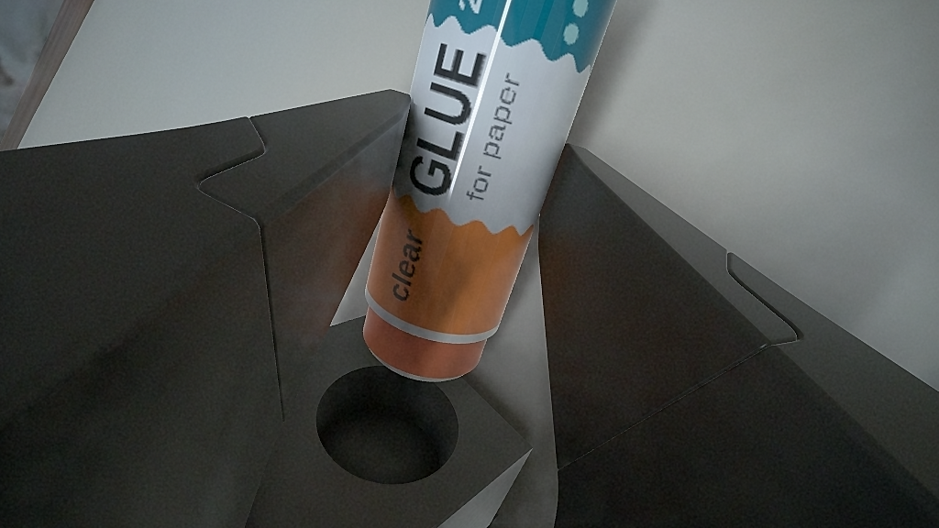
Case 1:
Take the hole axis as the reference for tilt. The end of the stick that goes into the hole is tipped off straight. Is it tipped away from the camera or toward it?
toward
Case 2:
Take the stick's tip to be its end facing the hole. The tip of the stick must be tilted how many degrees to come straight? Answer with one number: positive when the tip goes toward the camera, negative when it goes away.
-7.6°
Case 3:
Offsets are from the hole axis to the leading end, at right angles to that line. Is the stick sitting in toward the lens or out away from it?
out
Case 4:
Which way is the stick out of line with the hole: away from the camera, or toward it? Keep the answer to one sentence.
It is out of line away from the camera.
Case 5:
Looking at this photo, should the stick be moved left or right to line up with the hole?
It should be moved left.
